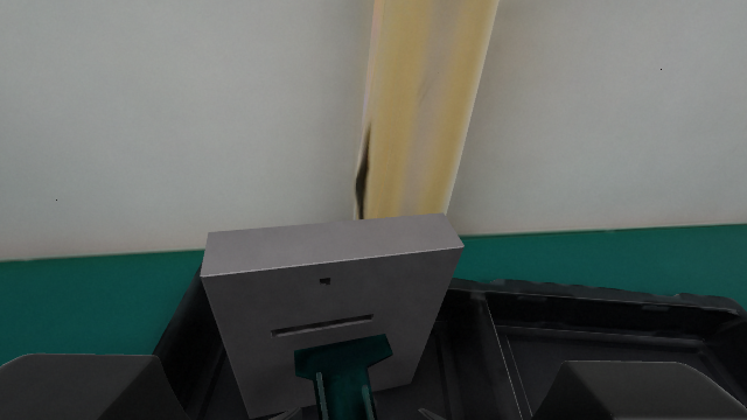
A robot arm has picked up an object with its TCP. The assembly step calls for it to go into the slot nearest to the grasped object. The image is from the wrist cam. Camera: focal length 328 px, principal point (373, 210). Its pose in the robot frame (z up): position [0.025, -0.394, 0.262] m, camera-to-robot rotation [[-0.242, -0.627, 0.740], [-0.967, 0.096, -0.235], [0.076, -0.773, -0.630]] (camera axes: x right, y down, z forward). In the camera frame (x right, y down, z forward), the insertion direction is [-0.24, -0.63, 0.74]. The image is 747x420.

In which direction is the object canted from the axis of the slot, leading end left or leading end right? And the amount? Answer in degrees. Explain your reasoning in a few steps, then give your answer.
Leading end at (340, 341)
30 mm back along its center line: (352, 403)
If it were straight, that would be at (351, 403)
The difference has a component of 0.5 px right
At about 2.27 px/mm, that's 0.5 / 2.27 = 0.2 mm
Its tail end leans asin(0.2 / 30) = 0° that way
Final answer: 0°

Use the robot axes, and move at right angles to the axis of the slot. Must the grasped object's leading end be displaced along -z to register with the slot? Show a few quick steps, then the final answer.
Move right ≈ -7.0 mm, along [0.00, -1.00, 0.08]
Move to the far side ≈ -4.4 mm, along [0.00, -0.08, -1.00]
z: -7.0 × 0.08 + -4.4 × -1.0 = 3.8 mm
Final answer: No

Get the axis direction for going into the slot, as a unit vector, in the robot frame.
[1.00, 0.00, 0.00]

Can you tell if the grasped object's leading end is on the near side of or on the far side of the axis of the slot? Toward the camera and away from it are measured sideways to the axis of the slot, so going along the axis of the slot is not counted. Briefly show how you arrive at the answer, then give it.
Leading end at (340, 341), slot at (324, 325)
Gap along the axis ≈ 8.5 mm
Pushed straight in, it lands at (338, 327)
Its miss has a component of 4.5 px to the far side
Scale that way ≈ 1.02 px/mm
Offset = 4.5 / 1.02 = 4.4 mm
Final answer: Far side

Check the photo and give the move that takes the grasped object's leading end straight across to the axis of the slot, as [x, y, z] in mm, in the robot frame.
[0.0, 7.4, 3.8]

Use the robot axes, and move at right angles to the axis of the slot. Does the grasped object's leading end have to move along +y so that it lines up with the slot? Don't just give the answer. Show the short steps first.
Move right ≈ -7.0 mm, along [0.00, -1.00, 0.08]
Move to the far side ≈ -4.4 mm, along [0.00, -0.08, -1.00]
y: -7.0 × -1.0 + -4.4 × -0.08 = 7.4 mm
Final answer: Yes

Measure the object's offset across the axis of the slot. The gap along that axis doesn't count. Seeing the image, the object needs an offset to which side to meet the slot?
The left

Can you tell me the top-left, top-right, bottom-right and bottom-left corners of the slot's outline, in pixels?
(270, 330), (373, 313), (372, 321), (271, 337)

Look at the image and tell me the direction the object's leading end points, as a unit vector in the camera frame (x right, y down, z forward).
[-0.25, -0.64, 0.73]
